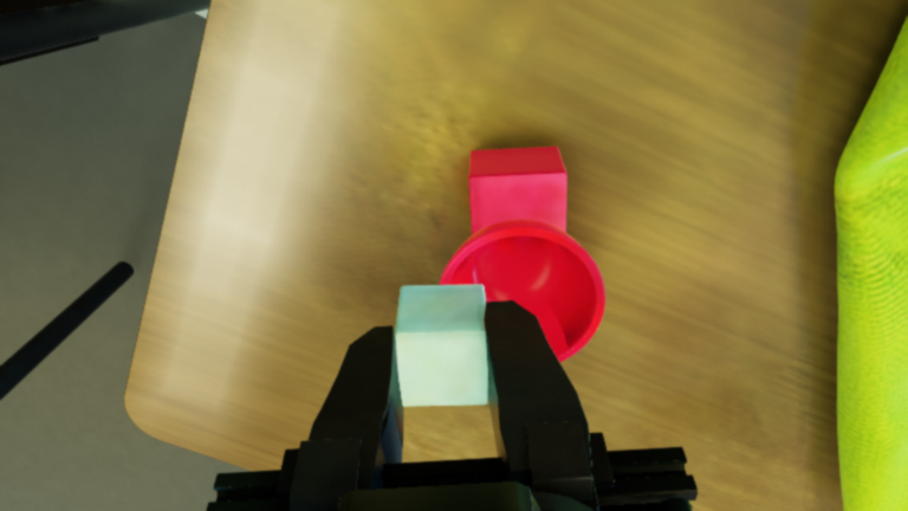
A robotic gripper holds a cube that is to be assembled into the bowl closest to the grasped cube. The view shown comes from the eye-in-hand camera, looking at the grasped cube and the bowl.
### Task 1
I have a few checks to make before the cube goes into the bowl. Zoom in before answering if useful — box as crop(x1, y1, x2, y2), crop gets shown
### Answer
crop(170, 11, 670, 511)
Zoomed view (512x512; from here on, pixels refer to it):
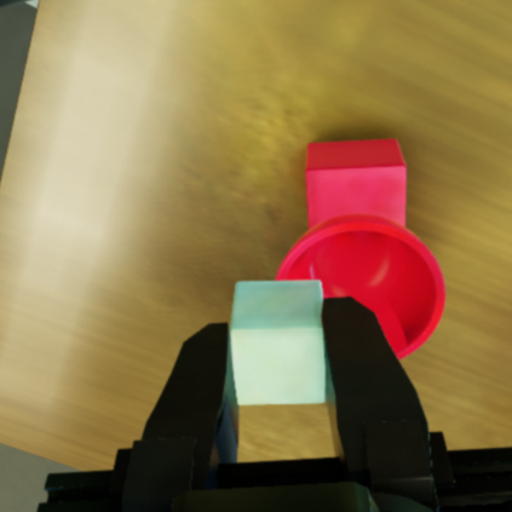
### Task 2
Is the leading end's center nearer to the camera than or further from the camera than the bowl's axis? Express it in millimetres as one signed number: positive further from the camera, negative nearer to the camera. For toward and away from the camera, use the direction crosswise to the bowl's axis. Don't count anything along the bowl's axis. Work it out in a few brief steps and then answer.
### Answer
Leading end at [279, 315], bowl at [358, 300]
Gap along the axis ≈ 1.7 mm
Pushed straight in, it lands at [279, 312]
Its miss has a component of 13.1 px further from the camera
Scale that way ≈ 3.08 px/mm
Offset = 13.1 / 3.08 = 4.3 mm
So: +4.3
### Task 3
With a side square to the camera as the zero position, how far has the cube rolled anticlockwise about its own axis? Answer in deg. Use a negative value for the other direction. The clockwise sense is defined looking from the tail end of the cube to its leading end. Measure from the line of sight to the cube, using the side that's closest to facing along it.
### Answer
+2
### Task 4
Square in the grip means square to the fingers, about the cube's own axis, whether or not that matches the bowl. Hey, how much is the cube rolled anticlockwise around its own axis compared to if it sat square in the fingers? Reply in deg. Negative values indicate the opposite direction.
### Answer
-3
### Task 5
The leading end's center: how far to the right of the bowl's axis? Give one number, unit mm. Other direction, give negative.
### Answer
-21.8
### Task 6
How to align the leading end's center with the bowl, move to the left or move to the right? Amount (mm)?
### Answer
21.8 mm right
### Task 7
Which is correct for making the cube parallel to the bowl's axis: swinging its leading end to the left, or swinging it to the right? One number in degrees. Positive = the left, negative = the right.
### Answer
-3
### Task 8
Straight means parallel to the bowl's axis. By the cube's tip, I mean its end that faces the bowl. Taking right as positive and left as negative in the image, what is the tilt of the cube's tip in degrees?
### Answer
-3°
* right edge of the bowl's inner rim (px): [436, 301]
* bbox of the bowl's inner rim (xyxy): [282, 231, 436, 362]
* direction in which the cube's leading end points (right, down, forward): [-0.01, -0.46, 0.89]
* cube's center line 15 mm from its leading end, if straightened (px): [275, 347]
